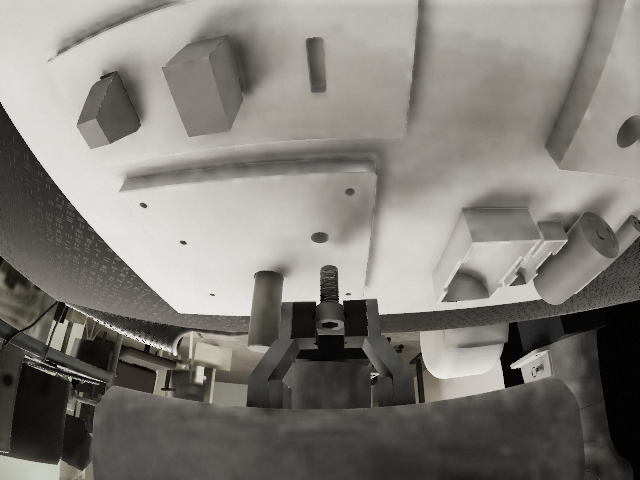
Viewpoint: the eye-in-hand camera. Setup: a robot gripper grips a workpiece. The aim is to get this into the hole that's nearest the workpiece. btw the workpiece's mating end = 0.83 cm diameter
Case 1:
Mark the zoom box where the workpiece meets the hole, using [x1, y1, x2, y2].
[240, 190, 400, 350]
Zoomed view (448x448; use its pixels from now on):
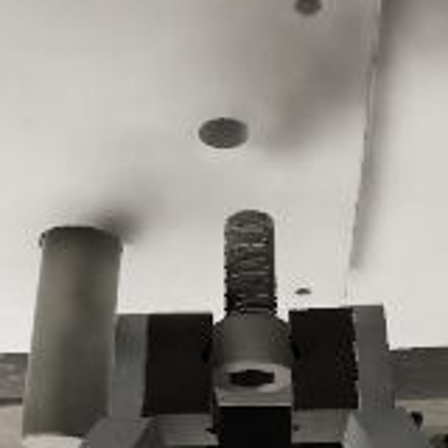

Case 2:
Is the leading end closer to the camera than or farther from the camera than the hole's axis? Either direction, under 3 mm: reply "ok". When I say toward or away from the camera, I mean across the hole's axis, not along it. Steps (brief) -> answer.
Leading end at (249, 222), hole at (224, 134)
Gap along the axis ≈ 10.2 mm
Pushed straight in, it lands at (249, 171)
Its miss has a component of 36.6 px farther from the camera
Scale that way ≈ 3.38 px/mm
Offset = 36.6 / 3.38 = 10.8 mm
Answer: farther

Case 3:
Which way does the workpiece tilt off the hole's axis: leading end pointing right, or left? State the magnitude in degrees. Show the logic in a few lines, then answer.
Leading end at (249, 222)
20 mm back along its center line: (251, 329)
If it were straight, that would be at (250, 333)
The difference has a component of 1.0 px right
At about 6.47 px/mm, that's 1.0 / 6.47 = 0.2 mm
Its tail end leans asin(0.2 / 20) = 1° that way, so its leading end points left
Answer: 1 deg left

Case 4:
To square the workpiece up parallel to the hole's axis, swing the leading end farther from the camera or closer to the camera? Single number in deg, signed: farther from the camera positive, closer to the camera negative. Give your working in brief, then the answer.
Leading end at (249, 222)
20 mm back along its center line: (251, 329)
If it were straight, that would be at (250, 333)
The difference has a component of 2.9 px closer to the camera
At about 2.46 px/mm, that's 2.9 / 2.46 = 1.2 mm
Its tail end leans asin(1.2 / 20) = 3° that way, so its leading end points farther from the camera
Answer: -3

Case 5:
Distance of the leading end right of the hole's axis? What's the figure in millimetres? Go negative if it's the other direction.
4.1

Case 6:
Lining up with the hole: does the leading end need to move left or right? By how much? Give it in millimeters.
4.1 mm left

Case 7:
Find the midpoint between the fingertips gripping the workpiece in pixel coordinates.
(251, 316)

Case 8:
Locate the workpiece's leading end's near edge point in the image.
(249, 207)

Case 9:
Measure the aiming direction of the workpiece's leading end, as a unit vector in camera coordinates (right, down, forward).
[0.00, -0.78, 0.63]

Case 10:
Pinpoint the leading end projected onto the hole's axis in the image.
(223, 187)
